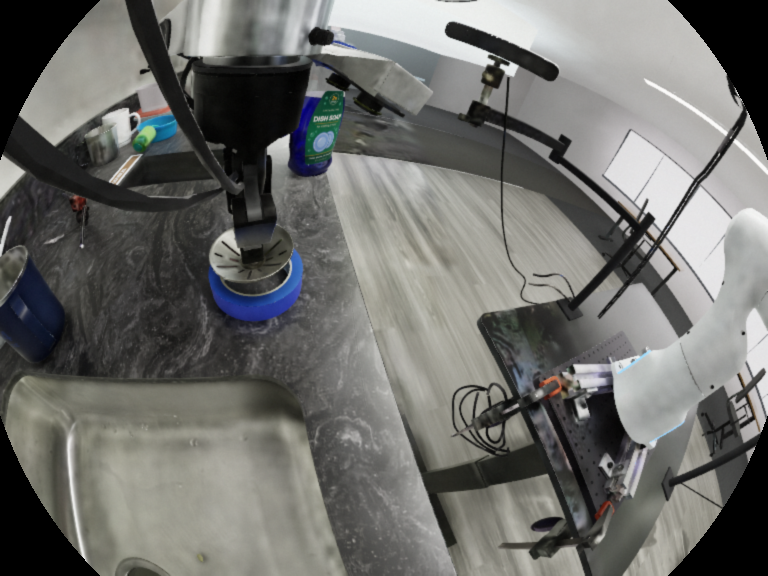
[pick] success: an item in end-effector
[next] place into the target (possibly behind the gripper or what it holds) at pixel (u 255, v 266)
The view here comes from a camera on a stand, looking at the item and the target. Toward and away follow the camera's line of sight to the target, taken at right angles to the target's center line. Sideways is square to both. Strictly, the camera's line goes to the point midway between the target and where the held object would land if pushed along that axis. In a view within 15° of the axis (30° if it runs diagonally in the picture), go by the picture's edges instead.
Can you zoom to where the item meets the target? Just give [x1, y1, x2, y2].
[190, 210, 320, 340]
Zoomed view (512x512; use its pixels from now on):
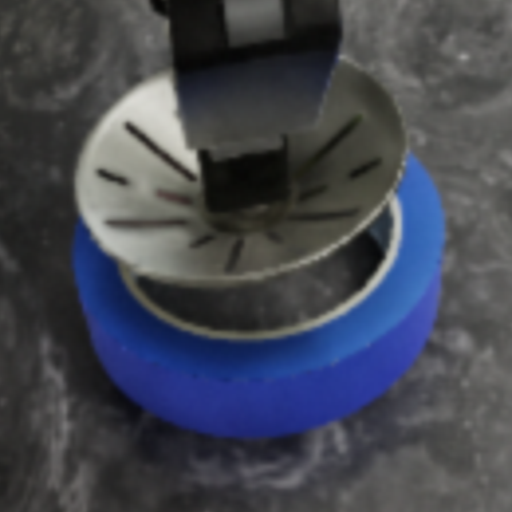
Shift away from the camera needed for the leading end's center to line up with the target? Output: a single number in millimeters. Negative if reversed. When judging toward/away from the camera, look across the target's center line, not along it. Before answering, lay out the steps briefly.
Leading end at (248, 200), target at (257, 223)
Gap along the axis ≈ 17.2 mm
Pushed straight in, it lands at (252, 246)
Its miss has a component of 22.7 px nearer to the camera
Scale that way ≈ 2.67 px/mm
Offset = 22.7 / 2.67 = 8.5 mm
So: +8.5
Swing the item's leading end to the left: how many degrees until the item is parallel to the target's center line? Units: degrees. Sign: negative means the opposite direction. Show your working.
Leading end at (248, 200)
10 mm back along its center line: (243, 172)
If it were straight, that would be at (245, 171)
The difference has a component of 2.6 px to the left
At about 3.9 px/mm, that's 2.6 / 3.9 = 0.7 mm
Its top leans asin(0.7 / 10) = 4° that way, so its leading end points to the right
So: +4
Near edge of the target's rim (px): (269, 332)
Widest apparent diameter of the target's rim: 273 px
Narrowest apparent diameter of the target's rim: 200 px
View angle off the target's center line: 45 deg
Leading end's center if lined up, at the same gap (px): (253, 176)
